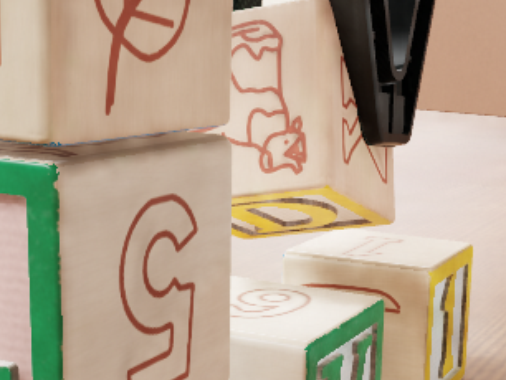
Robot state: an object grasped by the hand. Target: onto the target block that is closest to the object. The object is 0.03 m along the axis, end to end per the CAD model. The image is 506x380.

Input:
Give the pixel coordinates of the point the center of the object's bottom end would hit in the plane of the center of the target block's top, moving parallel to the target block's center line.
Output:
(280, 285)
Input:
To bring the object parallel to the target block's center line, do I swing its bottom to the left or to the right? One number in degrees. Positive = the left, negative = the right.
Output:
2
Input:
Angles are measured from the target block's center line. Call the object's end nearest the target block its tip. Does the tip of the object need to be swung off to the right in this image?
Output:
No.
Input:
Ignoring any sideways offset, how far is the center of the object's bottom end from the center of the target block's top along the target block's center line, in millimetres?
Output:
11.6 mm
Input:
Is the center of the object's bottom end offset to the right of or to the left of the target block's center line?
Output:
Right
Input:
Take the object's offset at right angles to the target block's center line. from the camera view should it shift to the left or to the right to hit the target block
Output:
to the left
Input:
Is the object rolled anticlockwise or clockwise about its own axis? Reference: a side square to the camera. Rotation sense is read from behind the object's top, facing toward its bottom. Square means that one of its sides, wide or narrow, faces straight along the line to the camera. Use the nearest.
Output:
Clockwise
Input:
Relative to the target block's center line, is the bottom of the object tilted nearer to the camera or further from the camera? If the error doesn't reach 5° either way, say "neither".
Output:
Nearer
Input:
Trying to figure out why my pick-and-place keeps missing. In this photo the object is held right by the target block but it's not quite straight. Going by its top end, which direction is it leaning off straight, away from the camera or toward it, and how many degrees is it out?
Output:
Away from the camera, 23°
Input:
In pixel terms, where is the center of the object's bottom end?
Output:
(282, 216)
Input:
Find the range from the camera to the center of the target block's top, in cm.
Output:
15.7 cm
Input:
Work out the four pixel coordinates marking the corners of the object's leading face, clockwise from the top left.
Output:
(150, 207), (330, 186), (399, 224), (243, 241)
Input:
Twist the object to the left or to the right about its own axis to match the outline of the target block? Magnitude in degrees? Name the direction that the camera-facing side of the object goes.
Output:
Left, 1°
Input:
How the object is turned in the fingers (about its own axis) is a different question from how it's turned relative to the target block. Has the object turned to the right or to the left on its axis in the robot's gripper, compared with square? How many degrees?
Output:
Right, 3°
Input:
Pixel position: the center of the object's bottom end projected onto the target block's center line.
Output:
(263, 230)
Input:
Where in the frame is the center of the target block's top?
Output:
(261, 304)
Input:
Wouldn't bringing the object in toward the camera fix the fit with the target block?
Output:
Yes
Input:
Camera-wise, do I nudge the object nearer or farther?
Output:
nearer
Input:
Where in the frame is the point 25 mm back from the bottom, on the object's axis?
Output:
(280, 70)
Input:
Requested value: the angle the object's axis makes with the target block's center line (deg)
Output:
23°
